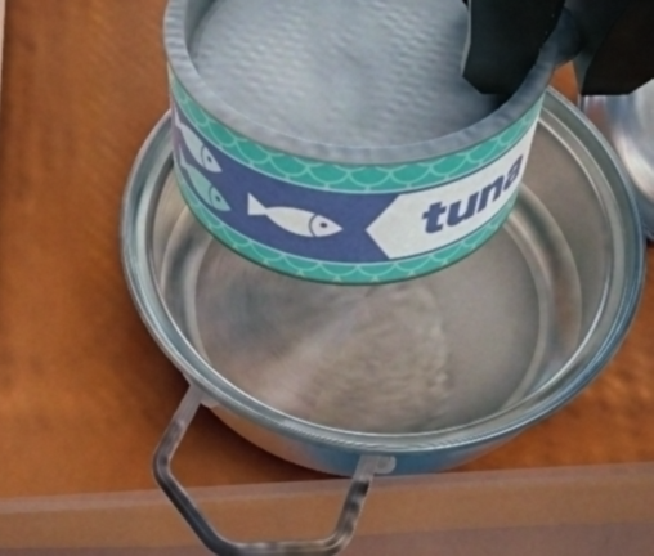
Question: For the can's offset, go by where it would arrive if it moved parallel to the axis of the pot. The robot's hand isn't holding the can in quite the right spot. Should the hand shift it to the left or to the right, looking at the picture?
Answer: It should shift it to the right.
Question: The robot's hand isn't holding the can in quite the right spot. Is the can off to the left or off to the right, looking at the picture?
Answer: It's off to the left.
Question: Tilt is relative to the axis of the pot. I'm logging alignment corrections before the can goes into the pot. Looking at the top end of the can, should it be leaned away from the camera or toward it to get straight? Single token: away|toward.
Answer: toward
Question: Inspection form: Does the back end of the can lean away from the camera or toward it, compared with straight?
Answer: The back end leans 6° away from the camera.
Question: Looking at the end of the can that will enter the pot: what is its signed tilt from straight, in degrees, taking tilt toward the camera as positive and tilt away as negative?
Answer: 6°
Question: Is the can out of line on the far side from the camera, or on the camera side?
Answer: On the far side from the camera, 3 mm.
